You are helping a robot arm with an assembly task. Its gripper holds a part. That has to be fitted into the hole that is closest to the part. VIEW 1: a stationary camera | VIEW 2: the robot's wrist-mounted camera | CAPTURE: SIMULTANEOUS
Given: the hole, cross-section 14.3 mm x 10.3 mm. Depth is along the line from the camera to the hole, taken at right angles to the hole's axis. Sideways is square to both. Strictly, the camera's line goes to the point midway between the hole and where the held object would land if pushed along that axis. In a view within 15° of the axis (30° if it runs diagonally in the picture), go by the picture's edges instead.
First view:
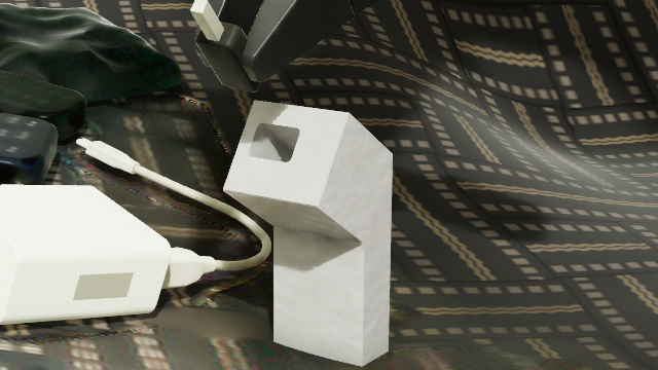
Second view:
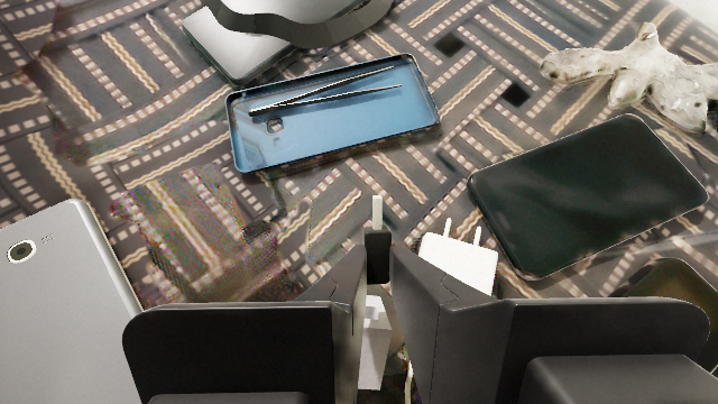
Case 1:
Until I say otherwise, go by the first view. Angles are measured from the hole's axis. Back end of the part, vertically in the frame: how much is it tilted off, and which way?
10°, up

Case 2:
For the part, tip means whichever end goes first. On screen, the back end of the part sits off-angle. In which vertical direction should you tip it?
Down

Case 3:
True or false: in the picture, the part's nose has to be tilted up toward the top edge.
True

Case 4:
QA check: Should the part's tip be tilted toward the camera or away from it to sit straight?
The tip should be tilted 7° toward the camera.

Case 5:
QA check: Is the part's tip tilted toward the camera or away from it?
The tip is tilted 7° away from the camera.

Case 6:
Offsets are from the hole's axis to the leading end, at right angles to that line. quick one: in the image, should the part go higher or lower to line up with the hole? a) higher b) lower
b

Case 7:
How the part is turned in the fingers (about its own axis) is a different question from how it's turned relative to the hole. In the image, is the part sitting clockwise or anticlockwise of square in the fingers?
anticlockwise

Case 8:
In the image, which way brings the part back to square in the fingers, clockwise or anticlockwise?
clockwise
